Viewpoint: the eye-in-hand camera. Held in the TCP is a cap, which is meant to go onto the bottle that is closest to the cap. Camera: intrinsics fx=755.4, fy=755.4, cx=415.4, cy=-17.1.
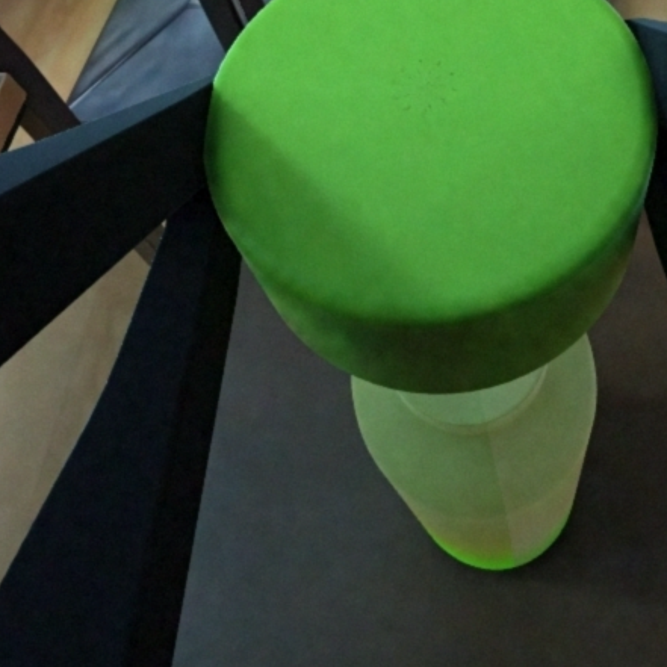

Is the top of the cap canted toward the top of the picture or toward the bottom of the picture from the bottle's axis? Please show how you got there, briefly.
Lower end at [440, 188]
20 mm back along its center line: [425, 97]
If it were straight, that would be at [424, 105]
The difference has a component of 7.5 px toward the top of the picture
At about 7.98 px/mm, that's 7.5 / 7.98 = 0.9 mm
Its top leans asin(0.9 / 20) = 3° that way, so its lower end points toward the bottom of the picture
=> up

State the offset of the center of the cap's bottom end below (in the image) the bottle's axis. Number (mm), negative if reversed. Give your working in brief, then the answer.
Lower end at [440, 188], bottle at [463, 329]
Gap along the axis ≈ 106.4 mm
Pushed straight on, it lands at [479, 392]
Its miss has a component of 62.9 px toward the bottom of the picture
Scale that way ≈ 4.53 px/mm
Offset = 62.9 / 4.53 = 13.9 mm
=> 13.9

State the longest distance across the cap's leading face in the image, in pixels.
385 px

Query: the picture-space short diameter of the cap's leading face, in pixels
354 px

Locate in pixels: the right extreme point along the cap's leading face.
[633, 179]

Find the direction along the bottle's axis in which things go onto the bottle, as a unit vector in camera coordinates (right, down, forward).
[0.11, 0.65, 0.75]

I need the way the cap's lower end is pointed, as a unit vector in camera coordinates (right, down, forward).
[0.10, 0.69, 0.72]

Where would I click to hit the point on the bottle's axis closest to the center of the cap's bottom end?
[415, 96]
